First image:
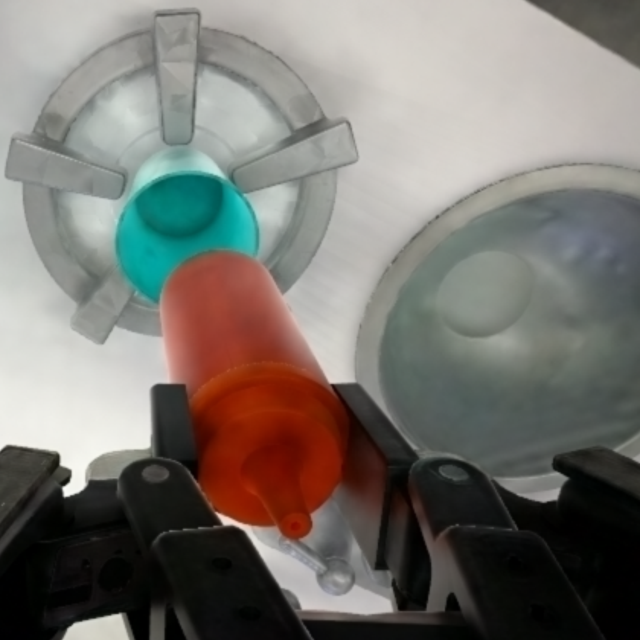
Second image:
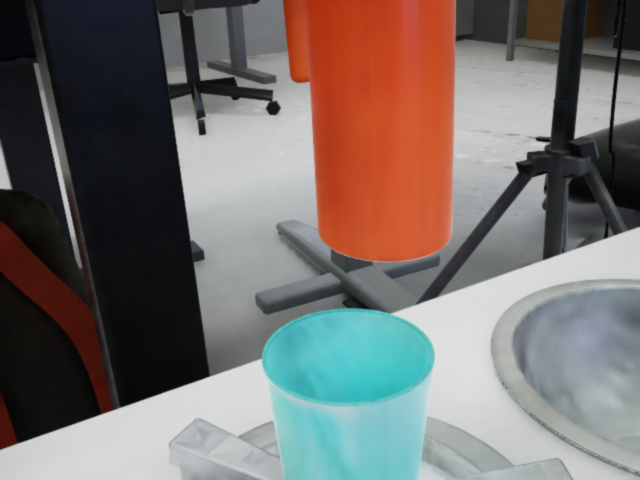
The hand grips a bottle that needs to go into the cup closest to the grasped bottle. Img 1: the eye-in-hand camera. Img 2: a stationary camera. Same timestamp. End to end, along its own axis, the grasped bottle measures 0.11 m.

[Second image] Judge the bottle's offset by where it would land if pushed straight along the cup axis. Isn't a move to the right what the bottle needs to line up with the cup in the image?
No
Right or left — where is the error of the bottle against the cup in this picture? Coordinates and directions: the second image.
Right
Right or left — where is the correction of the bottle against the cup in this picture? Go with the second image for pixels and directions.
Left
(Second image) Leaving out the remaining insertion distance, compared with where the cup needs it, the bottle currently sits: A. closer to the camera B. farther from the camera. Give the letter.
B
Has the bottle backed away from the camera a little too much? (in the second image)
Yes
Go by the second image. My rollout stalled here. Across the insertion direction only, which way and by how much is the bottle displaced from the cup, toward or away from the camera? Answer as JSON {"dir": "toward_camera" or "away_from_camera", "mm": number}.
{"dir": "away_from_camera", "mm": 2.8}
